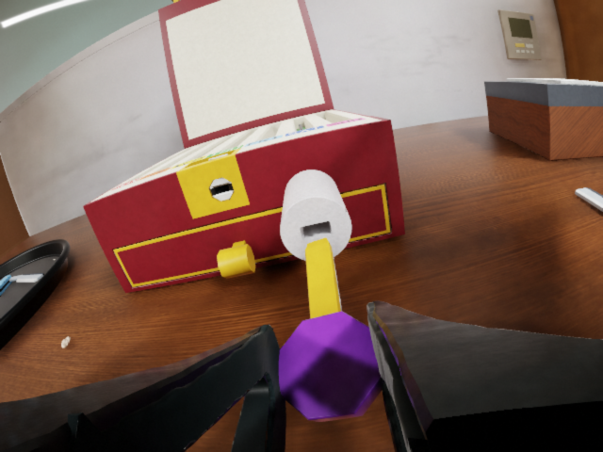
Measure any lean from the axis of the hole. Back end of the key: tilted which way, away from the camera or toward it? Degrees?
Away from the camera, 23°
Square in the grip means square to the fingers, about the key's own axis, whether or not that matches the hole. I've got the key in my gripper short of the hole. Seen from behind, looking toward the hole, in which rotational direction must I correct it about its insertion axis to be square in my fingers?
Clockwise
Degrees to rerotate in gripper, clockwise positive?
+10°
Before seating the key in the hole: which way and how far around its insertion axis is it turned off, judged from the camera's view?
counterclockwise 12°
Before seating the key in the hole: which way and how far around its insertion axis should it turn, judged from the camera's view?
clockwise 12°
